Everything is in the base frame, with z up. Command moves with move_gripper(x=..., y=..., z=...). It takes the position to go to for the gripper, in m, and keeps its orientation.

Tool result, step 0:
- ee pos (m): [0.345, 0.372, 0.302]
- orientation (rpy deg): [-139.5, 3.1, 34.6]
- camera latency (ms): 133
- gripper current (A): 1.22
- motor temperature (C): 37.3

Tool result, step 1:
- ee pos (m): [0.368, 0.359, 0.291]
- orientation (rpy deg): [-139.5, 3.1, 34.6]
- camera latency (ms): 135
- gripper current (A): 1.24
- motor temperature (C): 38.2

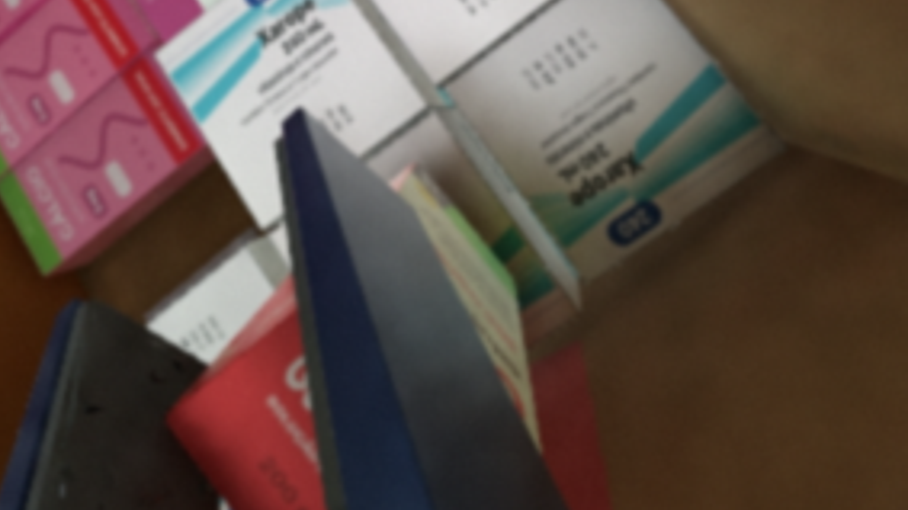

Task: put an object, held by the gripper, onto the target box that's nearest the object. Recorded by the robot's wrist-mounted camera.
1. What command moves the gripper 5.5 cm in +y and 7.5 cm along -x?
move_gripper(x=0.293, y=0.414, z=0.291)

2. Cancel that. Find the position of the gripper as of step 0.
[0.345, 0.372, 0.302]
